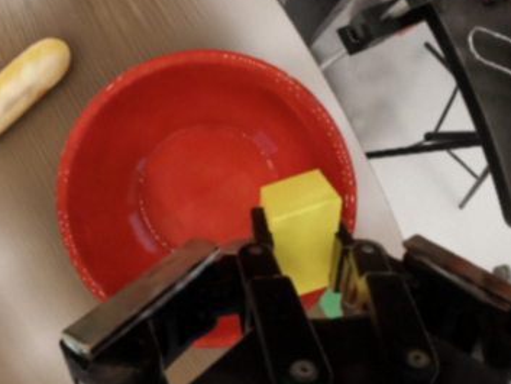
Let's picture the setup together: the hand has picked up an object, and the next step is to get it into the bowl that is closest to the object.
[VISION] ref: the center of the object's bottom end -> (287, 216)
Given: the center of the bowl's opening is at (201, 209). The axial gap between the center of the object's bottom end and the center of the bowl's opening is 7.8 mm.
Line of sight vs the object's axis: 26.0°
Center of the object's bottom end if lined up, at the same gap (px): (199, 212)
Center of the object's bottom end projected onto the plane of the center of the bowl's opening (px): (284, 213)
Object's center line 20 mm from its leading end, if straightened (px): (294, 226)
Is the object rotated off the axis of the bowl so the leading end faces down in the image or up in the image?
Up
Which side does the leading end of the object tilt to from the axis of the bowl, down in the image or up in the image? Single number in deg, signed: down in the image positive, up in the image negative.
-13.0
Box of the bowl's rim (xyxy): [64, 62, 344, 339]
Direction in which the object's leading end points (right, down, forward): [0.05, -0.34, 0.94]
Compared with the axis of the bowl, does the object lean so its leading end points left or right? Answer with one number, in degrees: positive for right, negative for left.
0.2
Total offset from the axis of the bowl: 41.9 mm
